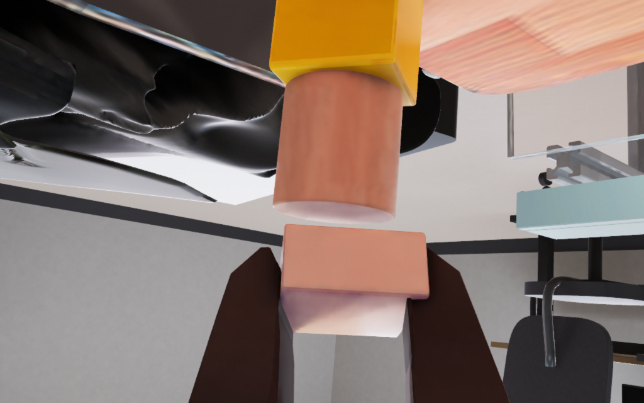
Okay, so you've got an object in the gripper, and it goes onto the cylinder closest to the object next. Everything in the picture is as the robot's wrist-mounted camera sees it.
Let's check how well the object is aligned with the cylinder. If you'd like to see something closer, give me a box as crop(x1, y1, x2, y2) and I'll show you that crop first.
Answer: crop(190, 103, 490, 403)
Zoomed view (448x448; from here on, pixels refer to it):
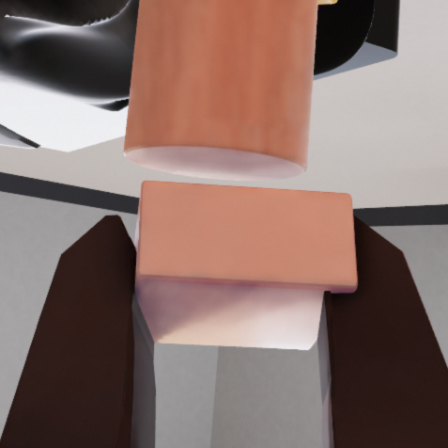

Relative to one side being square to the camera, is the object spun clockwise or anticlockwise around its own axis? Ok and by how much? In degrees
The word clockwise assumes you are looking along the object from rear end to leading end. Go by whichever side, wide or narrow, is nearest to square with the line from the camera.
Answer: 8° clockwise

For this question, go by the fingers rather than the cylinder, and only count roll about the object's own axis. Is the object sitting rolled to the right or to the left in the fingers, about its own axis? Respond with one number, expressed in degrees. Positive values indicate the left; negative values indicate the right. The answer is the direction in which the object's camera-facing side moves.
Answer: -11

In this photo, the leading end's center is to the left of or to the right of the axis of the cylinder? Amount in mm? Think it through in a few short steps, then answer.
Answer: Leading end at (232, 227), cylinder at (214, 165)
Gap along the axis ≈ 9.5 mm
Pushed straight on, it lands at (237, 166)
Its miss has a component of 23.1 px to the right
Scale that way ≈ 6.36 px/mm
Offset = 23.1 / 6.36 = 3.6 mm
Answer: 3.6 mm right

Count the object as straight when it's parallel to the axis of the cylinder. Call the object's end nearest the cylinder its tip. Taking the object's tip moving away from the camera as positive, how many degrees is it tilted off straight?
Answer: 19°

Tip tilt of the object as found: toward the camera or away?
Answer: As found, the tip is tilted 19° away from the camera.

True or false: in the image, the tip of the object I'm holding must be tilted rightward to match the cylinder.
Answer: True

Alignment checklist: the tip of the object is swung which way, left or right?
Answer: left

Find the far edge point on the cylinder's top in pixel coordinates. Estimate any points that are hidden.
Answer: (214, 179)

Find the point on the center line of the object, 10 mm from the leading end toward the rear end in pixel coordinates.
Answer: (233, 288)

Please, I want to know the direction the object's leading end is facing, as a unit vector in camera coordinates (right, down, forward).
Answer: [0.02, -0.87, 0.50]
